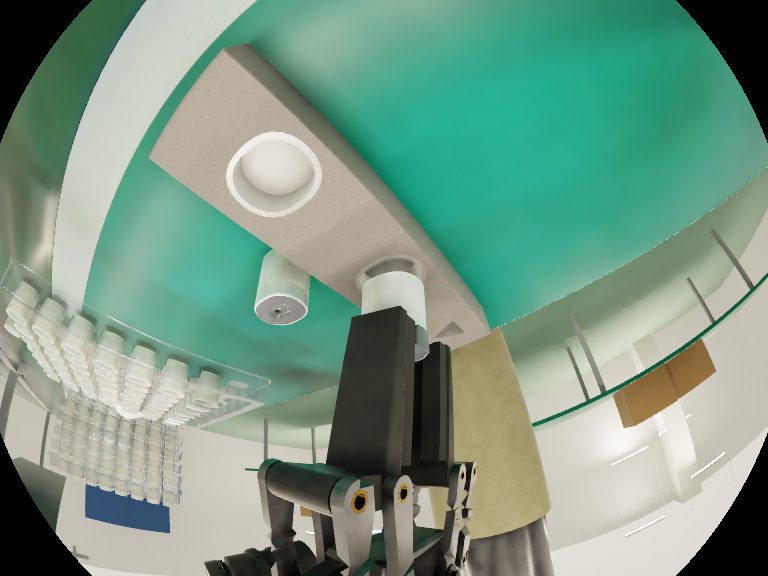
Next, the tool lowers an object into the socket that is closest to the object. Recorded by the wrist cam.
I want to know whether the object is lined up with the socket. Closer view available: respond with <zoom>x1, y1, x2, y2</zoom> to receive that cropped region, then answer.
<zoom>320, 210, 450, 340</zoom>
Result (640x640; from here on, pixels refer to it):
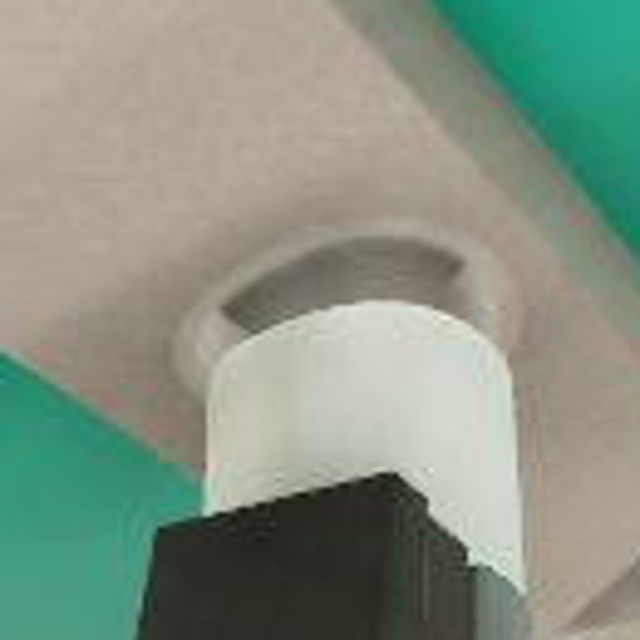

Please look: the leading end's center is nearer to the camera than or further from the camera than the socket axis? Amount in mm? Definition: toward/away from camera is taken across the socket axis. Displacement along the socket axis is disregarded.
nearer, 1.4 mm

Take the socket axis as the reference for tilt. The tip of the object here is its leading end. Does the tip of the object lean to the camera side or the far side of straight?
It leans to the camera side, by 4°.

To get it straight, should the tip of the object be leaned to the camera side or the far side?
Lean it 4° to the far side.

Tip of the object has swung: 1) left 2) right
2

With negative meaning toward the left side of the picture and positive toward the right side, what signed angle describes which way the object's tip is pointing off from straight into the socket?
+8°

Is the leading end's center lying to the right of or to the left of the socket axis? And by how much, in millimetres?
right, 0.2 mm
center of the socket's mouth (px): (350, 341)
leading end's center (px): (360, 389)
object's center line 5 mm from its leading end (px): (361, 431)
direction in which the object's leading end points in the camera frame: [0.01, -0.83, 0.55]
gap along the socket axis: 7.6 mm
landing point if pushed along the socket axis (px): (350, 332)
